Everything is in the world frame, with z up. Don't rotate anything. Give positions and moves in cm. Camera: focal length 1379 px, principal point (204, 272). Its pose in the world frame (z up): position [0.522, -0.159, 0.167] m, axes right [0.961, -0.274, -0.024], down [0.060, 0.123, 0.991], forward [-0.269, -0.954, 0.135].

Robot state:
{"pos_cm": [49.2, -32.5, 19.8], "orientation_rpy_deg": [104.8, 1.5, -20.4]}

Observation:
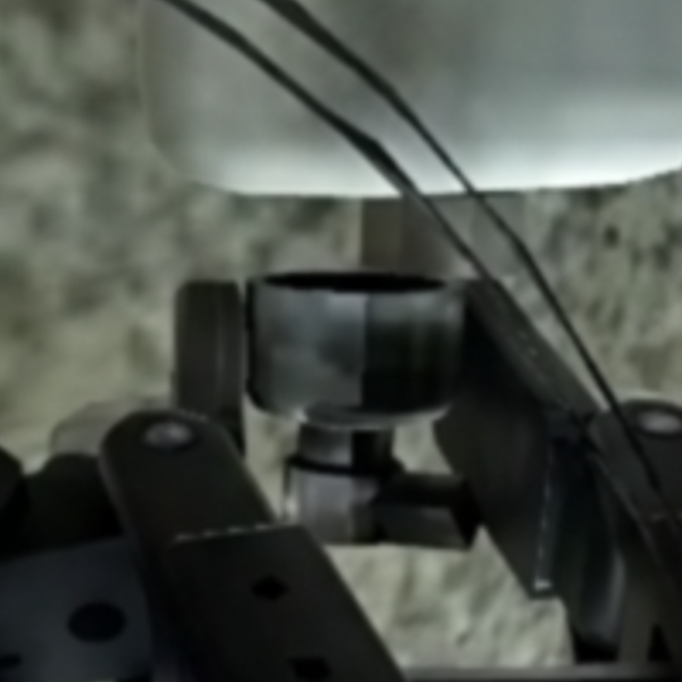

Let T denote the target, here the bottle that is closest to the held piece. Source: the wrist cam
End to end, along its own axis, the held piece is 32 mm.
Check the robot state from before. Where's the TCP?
[49.2, -32.5, 19.8]
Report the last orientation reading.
[104.8, 1.5, -20.4]
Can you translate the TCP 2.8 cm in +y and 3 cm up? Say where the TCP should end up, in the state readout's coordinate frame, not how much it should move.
[49.2, -29.7, 22.8]
